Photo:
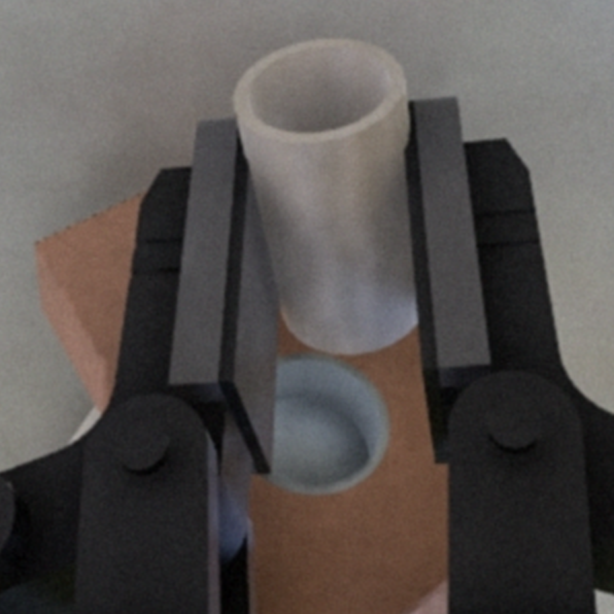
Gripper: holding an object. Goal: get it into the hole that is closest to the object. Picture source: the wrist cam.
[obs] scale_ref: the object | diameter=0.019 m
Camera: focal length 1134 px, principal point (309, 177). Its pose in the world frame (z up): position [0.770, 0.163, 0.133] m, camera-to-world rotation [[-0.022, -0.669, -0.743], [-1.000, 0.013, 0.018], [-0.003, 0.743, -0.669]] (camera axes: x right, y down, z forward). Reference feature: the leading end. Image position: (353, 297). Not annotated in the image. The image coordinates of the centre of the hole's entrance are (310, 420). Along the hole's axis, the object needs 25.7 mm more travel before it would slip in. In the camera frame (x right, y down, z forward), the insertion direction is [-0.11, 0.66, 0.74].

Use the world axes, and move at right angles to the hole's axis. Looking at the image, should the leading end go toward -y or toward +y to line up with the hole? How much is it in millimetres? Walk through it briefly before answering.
Move to the right ≈ -2.0 mm, along [-0.13, -0.97, 0.20]
Move away from the viewer ≈ -4.0 mm, along [-0.03, -0.20, -0.98]
y: -2.0 × -0.97 + -4.0 × -0.2 = 2.7 mm
Answer: 2.7 mm +y
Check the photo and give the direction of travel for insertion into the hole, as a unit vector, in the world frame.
[-0.99, 0.13, 0.00]
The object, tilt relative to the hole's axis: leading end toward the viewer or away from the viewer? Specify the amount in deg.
4° toward
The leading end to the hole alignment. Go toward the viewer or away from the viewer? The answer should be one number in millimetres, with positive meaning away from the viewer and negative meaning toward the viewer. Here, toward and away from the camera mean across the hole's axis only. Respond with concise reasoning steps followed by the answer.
Leading end at (353, 297), hole at (310, 420)
Gap along the axis ≈ 25.7 mm
Pushed straight in, it lands at (329, 400)
Its miss has a component of 23.9 px away from the viewer
Scale that way ≈ 6.0 px/mm
Offset = 23.9 / 6.0 = 4.0 mm
Answer: -4.0
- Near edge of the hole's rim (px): (295, 484)
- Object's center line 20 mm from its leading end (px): (334, 182)
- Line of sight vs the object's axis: 44°
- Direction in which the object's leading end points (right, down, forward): [0.14, 0.75, 0.64]
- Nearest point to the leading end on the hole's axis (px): (333, 318)
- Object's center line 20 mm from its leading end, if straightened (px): (377, 197)
